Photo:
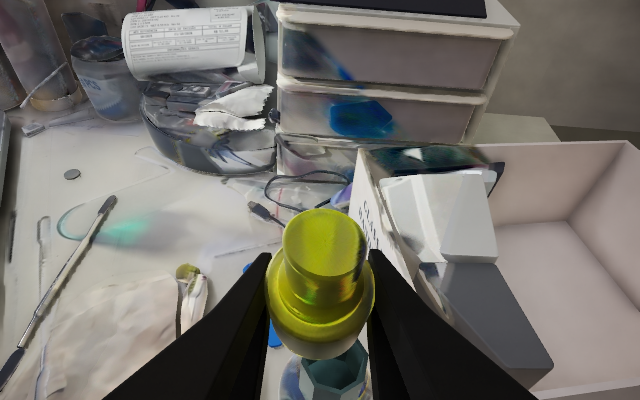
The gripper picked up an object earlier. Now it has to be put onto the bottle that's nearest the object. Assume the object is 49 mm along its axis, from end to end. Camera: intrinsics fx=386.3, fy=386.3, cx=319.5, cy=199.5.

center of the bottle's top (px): [335, 358]
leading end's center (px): [317, 310]
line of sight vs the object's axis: 15°
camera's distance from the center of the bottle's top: 14.4 cm
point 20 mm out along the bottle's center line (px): [341, 330]
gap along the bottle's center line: 25.9 mm
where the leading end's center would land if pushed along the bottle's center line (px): [312, 348]
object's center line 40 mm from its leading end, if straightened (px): [328, 220]
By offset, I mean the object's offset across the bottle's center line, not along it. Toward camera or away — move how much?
2.0 mm toward the camera.
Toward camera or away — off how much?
2.0 mm away from the camera.
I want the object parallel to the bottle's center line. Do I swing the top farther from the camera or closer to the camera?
farther
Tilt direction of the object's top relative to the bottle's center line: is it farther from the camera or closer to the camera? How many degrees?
closer, 15°
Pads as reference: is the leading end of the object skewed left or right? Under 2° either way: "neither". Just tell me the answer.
neither
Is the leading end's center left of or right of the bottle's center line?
left
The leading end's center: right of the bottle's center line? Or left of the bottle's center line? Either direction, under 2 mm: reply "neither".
left
